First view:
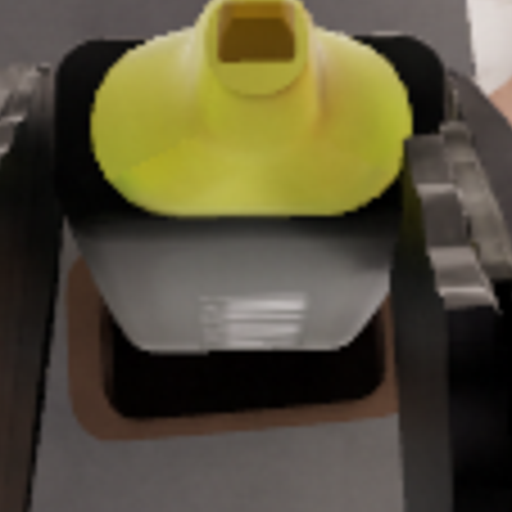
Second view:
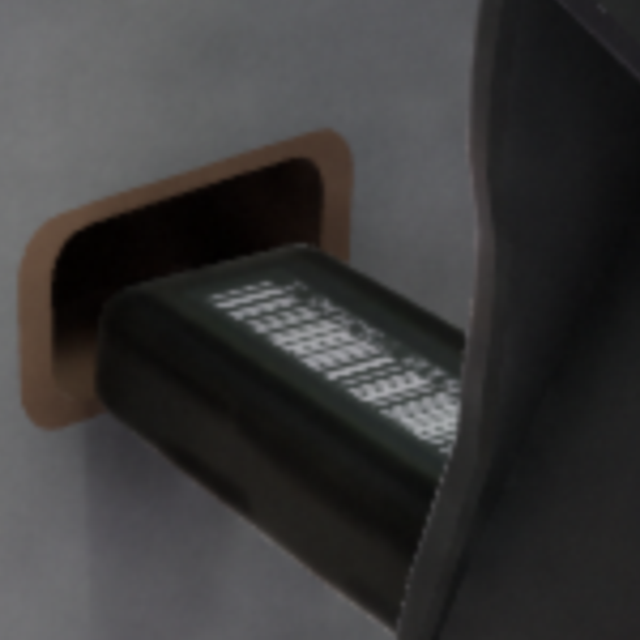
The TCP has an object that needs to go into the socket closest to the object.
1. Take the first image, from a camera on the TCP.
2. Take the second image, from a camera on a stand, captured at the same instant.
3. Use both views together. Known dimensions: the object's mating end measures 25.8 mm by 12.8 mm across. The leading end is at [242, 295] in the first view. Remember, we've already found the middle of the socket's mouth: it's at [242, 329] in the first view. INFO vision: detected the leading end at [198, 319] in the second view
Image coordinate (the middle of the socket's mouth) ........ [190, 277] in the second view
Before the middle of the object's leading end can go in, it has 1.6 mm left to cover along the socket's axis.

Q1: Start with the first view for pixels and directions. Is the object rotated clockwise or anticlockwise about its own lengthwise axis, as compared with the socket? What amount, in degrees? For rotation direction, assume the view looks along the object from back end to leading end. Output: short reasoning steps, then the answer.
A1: Across its leading end, its midline runs from [128, 297] to [356, 293]
Matched to the socket, that would run from [128, 304] to [355, 285]
So it's rolled about 4° clockwise
Answer: Clockwise, 4°

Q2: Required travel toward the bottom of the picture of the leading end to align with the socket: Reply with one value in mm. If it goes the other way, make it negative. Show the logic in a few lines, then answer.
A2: Leading end at [242, 295], socket at [242, 329]
Gap along the axis ≈ 1.6 mm
Pushed straight in, it lands at [242, 297]
Its miss has a component of 31.6 px toward the top of the picture
Scale that way ≈ 9.38 px/mm
Offset = 31.6 / 9.38 = 3.4 mm
Answer: 3.4

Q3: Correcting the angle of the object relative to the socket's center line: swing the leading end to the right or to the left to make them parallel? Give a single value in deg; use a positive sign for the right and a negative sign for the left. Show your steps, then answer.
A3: Leading end at [242, 295]
50 mm back along its center line: [248, 196]
If it were straight, that would be at [233, 199]
The difference has a component of 14.8 px to the right
At about 12.27 px/mm, that's 14.8 / 12.27 = 1.2 mm
Its back end leans asin(1.2 / 50) = 1° that way, so its leading end points to the left
Answer: 1
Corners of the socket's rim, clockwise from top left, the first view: [96, 261], [374, 237], [391, 398], [104, 424]
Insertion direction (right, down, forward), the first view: [-0.03, 0.36, 0.93]
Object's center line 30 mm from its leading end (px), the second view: [412, 461]
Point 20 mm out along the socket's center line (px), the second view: [334, 366]
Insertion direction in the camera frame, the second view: [-0.63, -0.45, 0.64]
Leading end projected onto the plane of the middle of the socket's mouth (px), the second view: [187, 312]

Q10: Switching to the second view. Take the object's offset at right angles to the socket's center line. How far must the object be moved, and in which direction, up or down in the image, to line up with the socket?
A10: 2.8 mm up

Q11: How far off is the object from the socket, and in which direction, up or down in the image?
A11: 2.8 mm down

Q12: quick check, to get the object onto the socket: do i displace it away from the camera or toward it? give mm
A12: toward the camera, 1.9 mm

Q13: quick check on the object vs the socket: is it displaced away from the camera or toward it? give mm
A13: away from the camera, 1.9 mm
